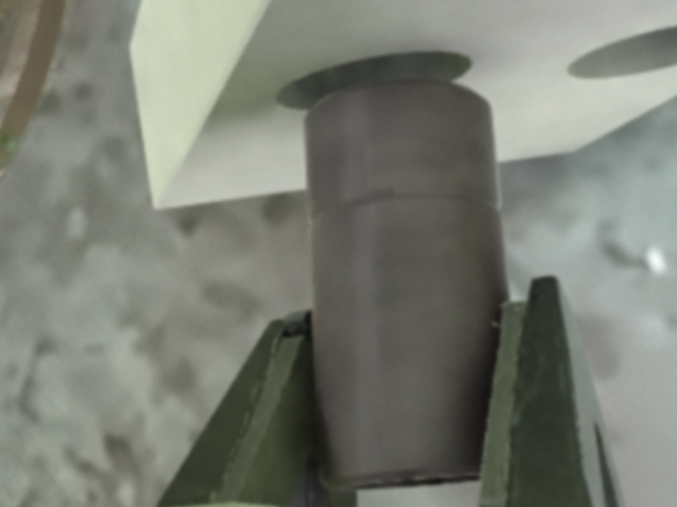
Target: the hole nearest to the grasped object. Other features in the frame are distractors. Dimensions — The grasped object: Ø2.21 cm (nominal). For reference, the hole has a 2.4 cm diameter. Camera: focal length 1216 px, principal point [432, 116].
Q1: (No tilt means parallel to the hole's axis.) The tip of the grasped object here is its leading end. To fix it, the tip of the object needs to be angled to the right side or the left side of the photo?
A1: It needs to be angled to the left side.

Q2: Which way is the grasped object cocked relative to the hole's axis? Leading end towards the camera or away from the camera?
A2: away

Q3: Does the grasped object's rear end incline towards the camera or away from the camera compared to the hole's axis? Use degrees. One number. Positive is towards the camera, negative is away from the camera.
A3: 8

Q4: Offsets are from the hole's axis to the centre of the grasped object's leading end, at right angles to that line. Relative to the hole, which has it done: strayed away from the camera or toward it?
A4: toward

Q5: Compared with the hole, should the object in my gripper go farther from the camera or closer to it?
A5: It should go farther from the camera.

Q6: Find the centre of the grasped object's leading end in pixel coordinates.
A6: [397, 109]

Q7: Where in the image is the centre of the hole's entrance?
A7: [374, 82]

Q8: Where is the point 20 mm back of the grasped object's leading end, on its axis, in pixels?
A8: [409, 275]

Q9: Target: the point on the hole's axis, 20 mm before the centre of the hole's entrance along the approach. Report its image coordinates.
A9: [405, 245]

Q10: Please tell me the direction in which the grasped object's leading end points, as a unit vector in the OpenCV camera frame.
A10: [-0.08, -0.94, 0.33]

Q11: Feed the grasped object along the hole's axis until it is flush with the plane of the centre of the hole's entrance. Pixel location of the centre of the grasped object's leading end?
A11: [390, 74]
